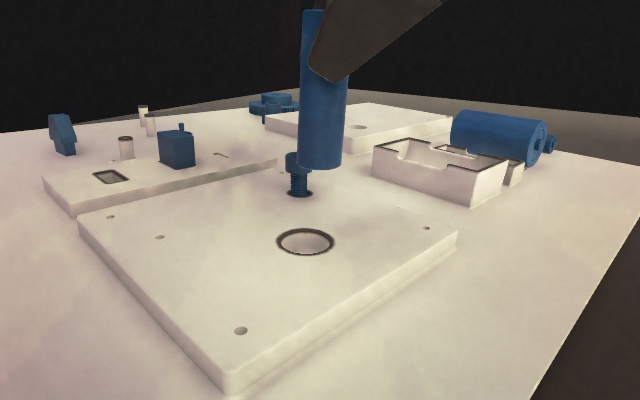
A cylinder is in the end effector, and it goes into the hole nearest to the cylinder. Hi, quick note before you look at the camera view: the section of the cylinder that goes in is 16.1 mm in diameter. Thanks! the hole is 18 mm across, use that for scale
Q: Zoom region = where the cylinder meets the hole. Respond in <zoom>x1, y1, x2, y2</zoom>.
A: <zoom>210, 20, 500, 310</zoom>
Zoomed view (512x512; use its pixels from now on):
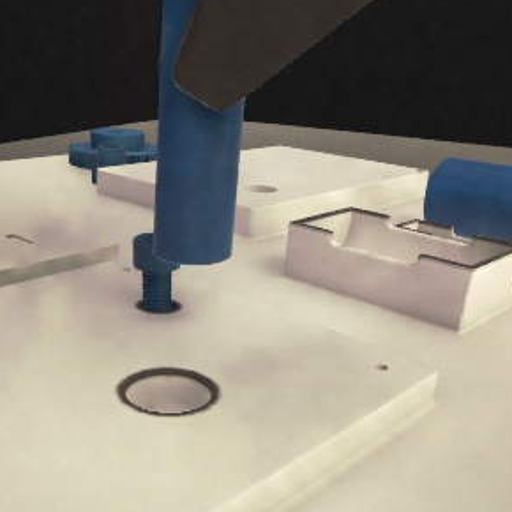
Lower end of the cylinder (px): x=192, y=256
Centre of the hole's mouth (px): x=168, y=390
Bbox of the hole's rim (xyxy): [125, 371, 211, 412]
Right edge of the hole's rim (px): x=211, y=391
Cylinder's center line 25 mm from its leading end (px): x=200, y=127
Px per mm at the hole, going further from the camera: 2.3
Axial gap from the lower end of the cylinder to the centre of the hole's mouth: 28.2 mm
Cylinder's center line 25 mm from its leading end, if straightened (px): x=197, y=127
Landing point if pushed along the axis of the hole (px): x=187, y=381
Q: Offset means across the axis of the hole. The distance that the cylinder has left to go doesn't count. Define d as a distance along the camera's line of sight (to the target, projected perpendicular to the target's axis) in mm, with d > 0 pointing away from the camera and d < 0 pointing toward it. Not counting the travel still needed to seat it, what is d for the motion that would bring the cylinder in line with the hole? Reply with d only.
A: -4.3
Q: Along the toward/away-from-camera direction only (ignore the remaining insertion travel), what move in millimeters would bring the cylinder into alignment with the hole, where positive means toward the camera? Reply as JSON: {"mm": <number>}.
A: {"mm": 4.3}
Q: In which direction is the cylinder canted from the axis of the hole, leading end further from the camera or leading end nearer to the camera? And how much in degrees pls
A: 0 degrees
